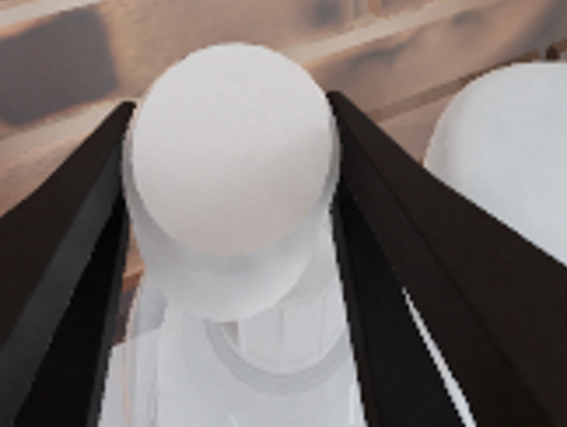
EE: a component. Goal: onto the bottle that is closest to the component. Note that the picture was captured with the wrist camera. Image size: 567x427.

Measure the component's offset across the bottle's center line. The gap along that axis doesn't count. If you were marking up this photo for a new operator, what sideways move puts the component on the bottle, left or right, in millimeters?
Right, 10.1 mm

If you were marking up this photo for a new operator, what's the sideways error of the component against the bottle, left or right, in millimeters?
Left, 10.1 mm

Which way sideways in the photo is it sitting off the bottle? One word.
left

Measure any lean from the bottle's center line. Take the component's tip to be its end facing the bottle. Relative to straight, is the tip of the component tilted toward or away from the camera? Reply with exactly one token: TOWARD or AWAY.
AWAY

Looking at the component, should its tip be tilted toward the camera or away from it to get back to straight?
toward

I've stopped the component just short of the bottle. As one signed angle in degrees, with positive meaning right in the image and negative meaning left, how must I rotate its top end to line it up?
-4°
